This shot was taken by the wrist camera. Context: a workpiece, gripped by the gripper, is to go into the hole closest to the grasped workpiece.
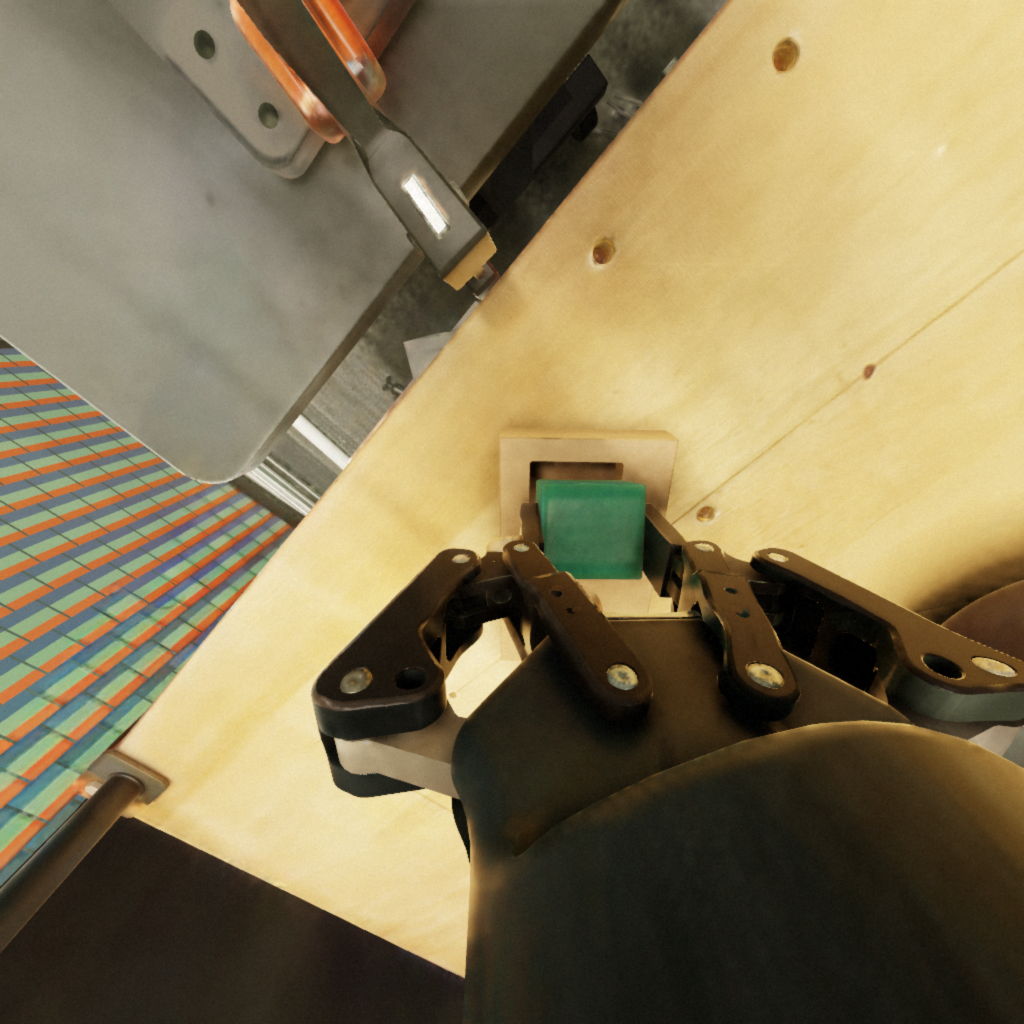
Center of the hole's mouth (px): (573, 502)
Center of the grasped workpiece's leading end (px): (579, 521)
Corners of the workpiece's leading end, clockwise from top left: (535, 479), (626, 480), (622, 562), (534, 562)
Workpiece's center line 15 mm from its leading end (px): (587, 527)
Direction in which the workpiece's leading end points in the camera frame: [-0.03, -0.12, 0.99]
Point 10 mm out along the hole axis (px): (575, 511)
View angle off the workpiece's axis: 14.1°
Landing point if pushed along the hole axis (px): (577, 511)
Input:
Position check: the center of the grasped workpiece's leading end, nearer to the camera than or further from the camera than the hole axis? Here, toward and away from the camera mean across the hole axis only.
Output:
Further
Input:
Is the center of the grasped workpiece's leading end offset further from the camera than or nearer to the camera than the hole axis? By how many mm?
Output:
4.8 mm further
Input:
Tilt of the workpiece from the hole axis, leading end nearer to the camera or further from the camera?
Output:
Further
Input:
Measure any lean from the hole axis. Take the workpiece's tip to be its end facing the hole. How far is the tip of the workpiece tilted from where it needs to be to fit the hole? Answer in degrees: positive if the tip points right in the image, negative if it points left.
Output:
-8.7°
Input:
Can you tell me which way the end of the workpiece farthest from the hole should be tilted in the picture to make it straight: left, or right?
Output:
Left
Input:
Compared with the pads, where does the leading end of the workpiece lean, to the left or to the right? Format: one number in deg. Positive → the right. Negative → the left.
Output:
-0.5
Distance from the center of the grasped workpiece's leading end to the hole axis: 4.9 mm
